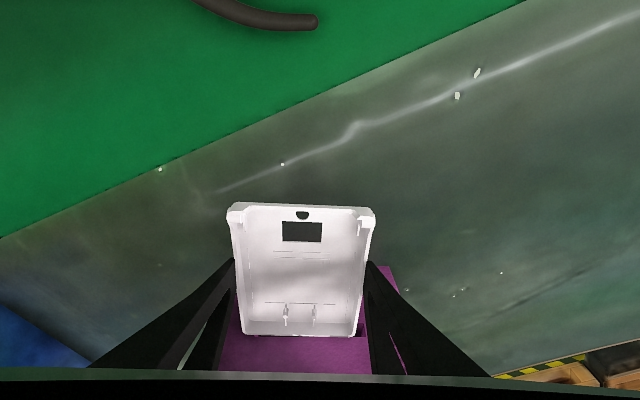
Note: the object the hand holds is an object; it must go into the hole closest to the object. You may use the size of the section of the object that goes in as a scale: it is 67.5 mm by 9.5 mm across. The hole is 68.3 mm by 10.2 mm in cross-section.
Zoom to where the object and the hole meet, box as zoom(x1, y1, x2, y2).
zoom(180, 100, 440, 360)
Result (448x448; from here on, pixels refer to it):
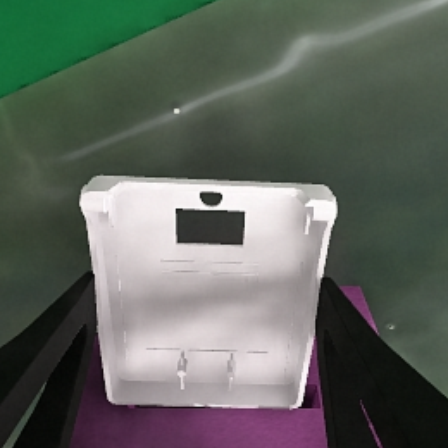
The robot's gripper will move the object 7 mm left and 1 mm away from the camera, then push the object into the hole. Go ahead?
Not yet. That move goes the wrong way. Swing the object's rear end 3.9 degrees away from the camera, pivoting on its leading end. Shift the object 7 mm right and 1 mm away from the camera. Then slide it straight in.
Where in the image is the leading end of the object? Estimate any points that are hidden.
(205, 395)
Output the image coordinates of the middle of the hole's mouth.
(225, 395)
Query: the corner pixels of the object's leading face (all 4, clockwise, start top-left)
(116, 381), (295, 386), (298, 410), (110, 405)
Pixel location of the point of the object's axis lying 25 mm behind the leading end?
(207, 347)
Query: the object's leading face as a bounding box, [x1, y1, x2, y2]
[110, 381, 298, 410]
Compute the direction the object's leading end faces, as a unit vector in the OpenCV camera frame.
[-0.05, 0.87, 0.48]
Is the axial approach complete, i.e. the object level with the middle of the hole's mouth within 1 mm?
Yes
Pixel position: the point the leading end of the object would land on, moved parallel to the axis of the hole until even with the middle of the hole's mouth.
(205, 397)
